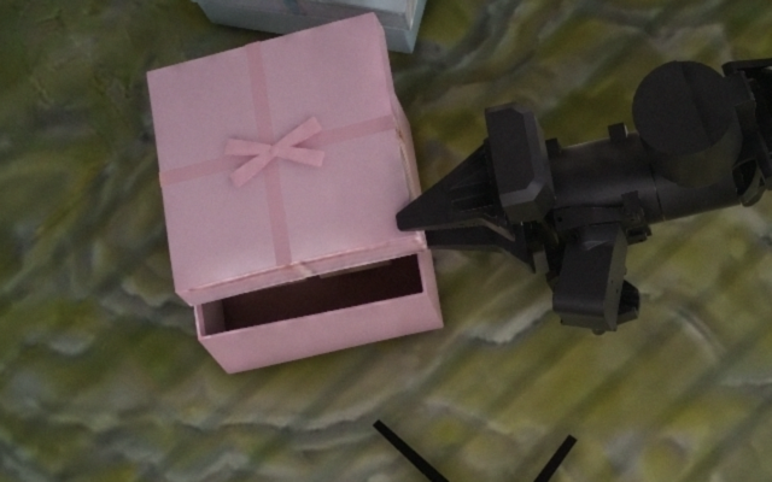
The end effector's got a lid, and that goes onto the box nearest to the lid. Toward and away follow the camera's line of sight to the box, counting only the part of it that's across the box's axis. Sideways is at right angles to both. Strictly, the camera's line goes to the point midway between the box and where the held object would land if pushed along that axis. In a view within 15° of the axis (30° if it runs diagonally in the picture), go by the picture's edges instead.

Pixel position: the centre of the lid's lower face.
(289,166)
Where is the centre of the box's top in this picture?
(294,209)
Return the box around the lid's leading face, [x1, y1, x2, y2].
[158, 28, 427, 307]
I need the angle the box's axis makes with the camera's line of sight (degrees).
22 degrees
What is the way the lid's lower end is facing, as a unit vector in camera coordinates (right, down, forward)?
[0.23, 0.31, 0.92]
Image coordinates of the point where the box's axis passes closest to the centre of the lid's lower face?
(291,203)
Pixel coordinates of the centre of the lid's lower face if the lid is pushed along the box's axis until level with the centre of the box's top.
(293,172)
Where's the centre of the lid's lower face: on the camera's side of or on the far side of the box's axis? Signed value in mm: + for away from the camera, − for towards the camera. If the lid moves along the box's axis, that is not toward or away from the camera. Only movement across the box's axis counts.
22
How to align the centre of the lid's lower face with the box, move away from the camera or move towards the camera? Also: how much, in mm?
Towards, 22 mm
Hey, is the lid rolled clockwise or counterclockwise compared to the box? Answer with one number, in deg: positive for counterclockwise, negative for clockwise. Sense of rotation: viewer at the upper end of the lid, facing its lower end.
1
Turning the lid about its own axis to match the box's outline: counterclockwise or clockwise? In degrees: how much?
Clockwise, 1 degree
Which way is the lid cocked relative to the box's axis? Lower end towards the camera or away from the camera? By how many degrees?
Towards, 2 degrees
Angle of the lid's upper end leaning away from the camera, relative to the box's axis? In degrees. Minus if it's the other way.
2
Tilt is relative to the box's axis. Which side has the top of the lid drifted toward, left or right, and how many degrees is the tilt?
Left, 3°
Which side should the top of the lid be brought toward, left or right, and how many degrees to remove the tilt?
Right, 3°
